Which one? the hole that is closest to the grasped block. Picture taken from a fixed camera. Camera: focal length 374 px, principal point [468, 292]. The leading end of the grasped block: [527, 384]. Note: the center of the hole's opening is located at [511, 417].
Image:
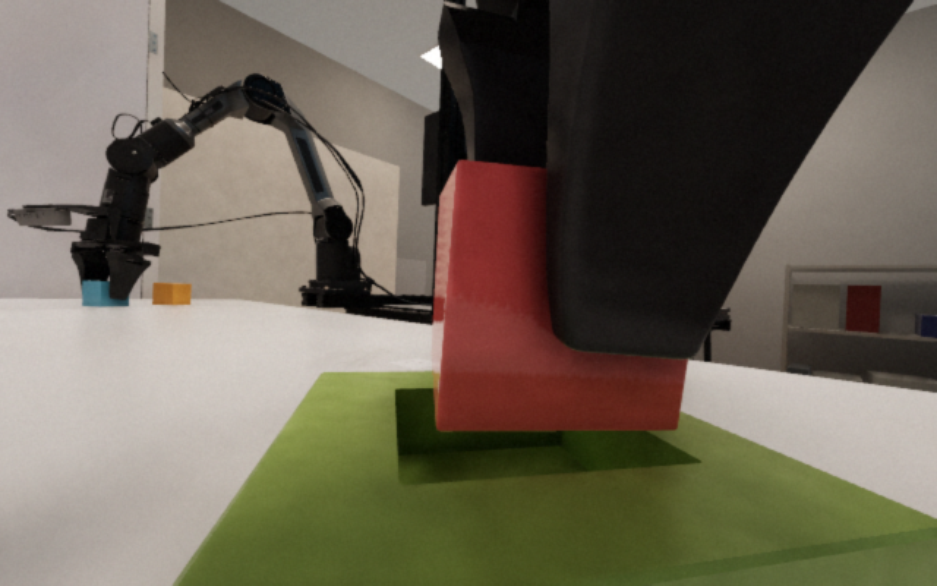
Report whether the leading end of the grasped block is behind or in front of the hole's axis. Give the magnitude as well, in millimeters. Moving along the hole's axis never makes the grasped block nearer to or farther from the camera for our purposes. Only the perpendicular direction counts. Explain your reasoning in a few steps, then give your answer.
Bottom at [527, 384], hole at [511, 417]
Gap along the axis ≈ 5.1 mm
Pushed straight in, it lands at [526, 408]
Its miss has a component of 9.8 px away from the viewer
Scale that way ≈ 1.57 px/mm
Offset = 9.8 / 1.57 = 6.2 mm
Answer: 6.2 mm behind
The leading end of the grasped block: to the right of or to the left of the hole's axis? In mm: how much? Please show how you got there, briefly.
Bottom at [527, 384], hole at [511, 417]
Gap along the axis ≈ 5.1 mm
Pushed straight in, it lands at [526, 408]
Its miss has a component of 14.2 px to the right
Scale that way ≈ 4.96 px/mm
Offset = 14.2 / 4.96 = 2.9 mm
Answer: 2.9 mm right
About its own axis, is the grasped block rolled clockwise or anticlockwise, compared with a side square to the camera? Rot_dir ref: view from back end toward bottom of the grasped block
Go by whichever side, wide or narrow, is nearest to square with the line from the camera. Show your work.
Across its bottom, its midline runs from [431, 383] to [616, 385]
Square to the camera, that would run from [435, 372] to [628, 398]
So it's rolled about 19° anticlockwise
Answer: Anticlockwise
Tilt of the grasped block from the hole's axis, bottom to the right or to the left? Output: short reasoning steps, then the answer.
Bottom at [527, 384]
30 mm back along its center line: [540, 241]
If it were straight, that would be at [533, 242]
The difference has a component of 6.5 px to the right
At about 4.93 px/mm, that's 6.5 / 4.93 = 1.3 mm
Its back end leans asin(1.3 / 30) = 2° that way, so its bottom points to the left
Answer: Left
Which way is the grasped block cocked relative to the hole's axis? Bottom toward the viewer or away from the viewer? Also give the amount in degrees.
7 degrees away
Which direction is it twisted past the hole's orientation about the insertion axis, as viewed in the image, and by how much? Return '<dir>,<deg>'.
clockwise,5
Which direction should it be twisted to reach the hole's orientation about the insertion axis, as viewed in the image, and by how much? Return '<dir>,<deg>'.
counterclockwise,5
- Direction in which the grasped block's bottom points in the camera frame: [-0.07, 0.99, 0.13]
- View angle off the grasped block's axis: 70 degrees
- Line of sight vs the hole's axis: 71 degrees
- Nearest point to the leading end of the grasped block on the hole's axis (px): [512, 391]
